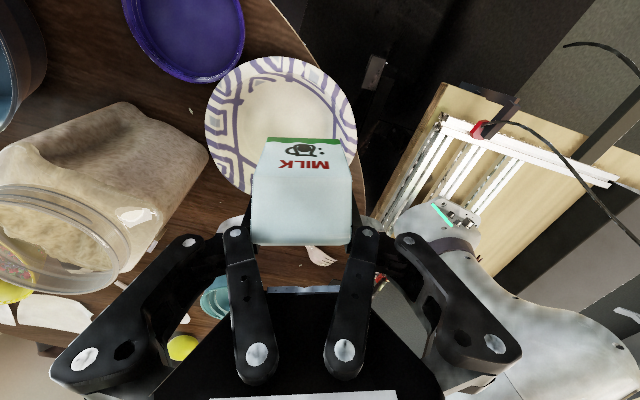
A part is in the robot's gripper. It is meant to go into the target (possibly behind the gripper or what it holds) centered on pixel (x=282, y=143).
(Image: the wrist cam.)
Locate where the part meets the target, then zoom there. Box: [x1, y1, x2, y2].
[200, 50, 470, 320]
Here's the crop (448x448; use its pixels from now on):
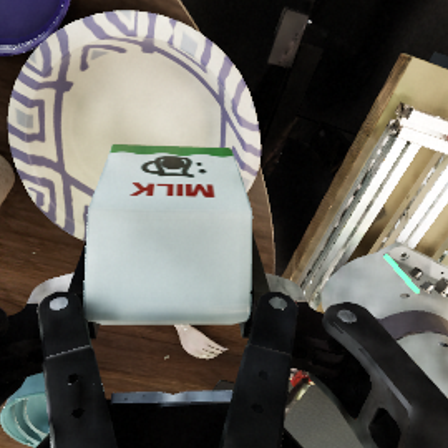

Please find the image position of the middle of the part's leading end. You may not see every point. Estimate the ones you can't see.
(171, 197)

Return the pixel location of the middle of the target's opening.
(137, 155)

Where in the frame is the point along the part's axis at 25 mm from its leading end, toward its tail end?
(171, 226)

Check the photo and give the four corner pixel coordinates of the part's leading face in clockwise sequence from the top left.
(112, 142), (231, 147), (220, 243), (118, 241)

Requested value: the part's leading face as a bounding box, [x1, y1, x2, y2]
[112, 142, 231, 243]

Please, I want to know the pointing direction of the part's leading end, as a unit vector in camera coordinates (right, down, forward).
[-0.05, -0.58, 0.81]

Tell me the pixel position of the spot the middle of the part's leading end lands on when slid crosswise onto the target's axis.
(126, 213)

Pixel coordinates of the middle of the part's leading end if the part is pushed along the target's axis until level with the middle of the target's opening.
(171, 142)

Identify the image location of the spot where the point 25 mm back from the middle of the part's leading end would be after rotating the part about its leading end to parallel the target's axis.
(171, 225)

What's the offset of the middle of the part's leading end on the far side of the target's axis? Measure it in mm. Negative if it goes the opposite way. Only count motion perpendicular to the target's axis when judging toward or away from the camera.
-11.0

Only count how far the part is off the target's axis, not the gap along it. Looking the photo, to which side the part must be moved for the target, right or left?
Left

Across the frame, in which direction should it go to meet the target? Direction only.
left
